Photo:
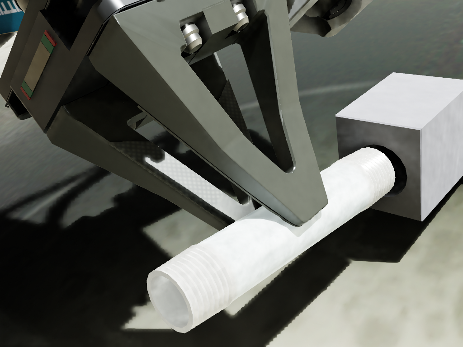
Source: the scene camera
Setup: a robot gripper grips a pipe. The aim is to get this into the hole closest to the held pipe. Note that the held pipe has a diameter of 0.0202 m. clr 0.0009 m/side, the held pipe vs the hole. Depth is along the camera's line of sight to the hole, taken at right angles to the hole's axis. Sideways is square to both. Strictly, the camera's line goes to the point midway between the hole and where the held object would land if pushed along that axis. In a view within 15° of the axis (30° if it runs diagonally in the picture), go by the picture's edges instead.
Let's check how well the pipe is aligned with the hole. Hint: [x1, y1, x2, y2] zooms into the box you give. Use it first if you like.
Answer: [243, 100, 463, 320]
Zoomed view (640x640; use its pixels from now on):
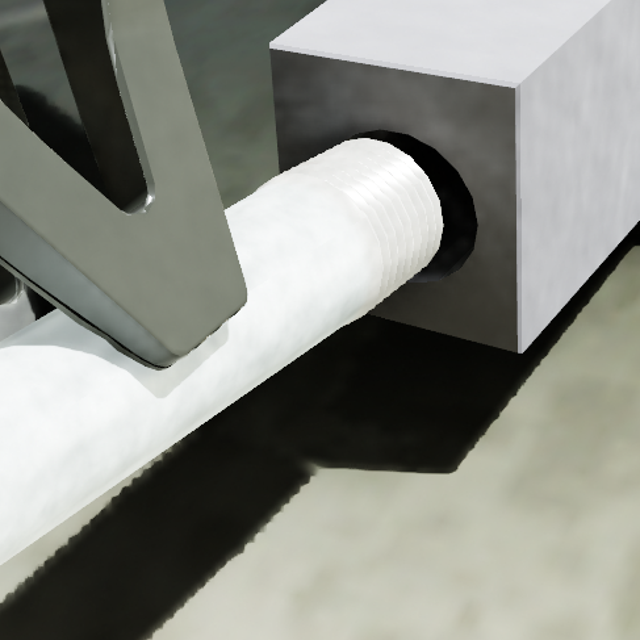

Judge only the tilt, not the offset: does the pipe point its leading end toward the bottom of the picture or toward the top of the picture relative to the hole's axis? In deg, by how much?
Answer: Down, 6 deg

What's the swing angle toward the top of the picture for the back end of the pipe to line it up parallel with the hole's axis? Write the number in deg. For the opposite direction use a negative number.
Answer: -6

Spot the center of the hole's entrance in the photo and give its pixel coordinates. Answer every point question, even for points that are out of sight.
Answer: (397, 207)

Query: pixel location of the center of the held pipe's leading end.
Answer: (376, 208)

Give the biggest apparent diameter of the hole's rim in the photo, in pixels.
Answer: 171 px

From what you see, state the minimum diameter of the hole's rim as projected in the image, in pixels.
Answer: 132 px

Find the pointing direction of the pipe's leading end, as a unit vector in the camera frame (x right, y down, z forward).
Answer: [0.70, -0.36, 0.62]

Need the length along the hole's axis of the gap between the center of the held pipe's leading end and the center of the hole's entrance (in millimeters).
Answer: 2.8 mm

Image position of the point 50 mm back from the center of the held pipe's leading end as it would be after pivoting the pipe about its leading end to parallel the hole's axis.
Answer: (154, 411)

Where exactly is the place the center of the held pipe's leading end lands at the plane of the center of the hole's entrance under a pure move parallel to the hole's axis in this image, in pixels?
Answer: (387, 198)
